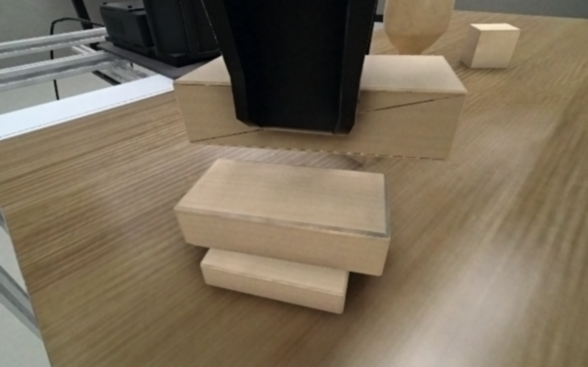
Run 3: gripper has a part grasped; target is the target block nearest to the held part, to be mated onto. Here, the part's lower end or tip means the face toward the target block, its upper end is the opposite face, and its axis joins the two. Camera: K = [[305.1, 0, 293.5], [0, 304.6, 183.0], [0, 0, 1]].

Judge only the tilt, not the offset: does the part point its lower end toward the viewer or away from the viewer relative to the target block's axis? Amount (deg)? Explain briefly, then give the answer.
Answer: If it were straight, the part would be seen about 64° from end-on
It's seen about 65° from end-on
Its upper end leans 65 - 64 = 1° away from the viewer, so its lower end points toward the viewer
So: Toward, 1°
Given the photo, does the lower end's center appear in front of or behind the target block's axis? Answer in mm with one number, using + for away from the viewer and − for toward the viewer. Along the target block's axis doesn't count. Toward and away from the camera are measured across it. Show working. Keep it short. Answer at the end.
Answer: Lower end at [317, 126], target block at [285, 189]
Gap along the axis ≈ 19.8 mm
Pushed straight on, it lands at [316, 185]
Its miss has a component of 3.0 px away from the viewer
Scale that way ≈ 1.98 px/mm
Offset = 3.0 / 1.98 = 1.5 mm
So: 1.5
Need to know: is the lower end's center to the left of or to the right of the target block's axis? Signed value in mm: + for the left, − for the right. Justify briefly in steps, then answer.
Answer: Lower end at [317, 126], target block at [285, 189]
Gap along the axis ≈ 19.8 mm
Pushed straight on, it lands at [316, 185]
Its miss has a component of 30.8 px to the right
Scale that way ≈ 3.28 px/mm
Offset = 30.8 / 3.28 = 9.4 mm
So: -9.4
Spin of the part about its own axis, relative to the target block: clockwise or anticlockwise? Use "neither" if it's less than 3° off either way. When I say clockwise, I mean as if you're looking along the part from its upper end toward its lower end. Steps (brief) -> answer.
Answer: Across its lower end, its midline runs from [213, 120] to [438, 133]
Matched to the target block, that would run from [213, 120] to [438, 132]
So it's rolled about 0°
So: neither
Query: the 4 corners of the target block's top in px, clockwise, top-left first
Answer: [214, 155], [389, 171], [391, 238], [170, 208]
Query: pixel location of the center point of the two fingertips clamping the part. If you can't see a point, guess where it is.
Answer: [318, 98]
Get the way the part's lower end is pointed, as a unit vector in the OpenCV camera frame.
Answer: [0.05, 0.81, 0.58]
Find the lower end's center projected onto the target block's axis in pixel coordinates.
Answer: [282, 130]
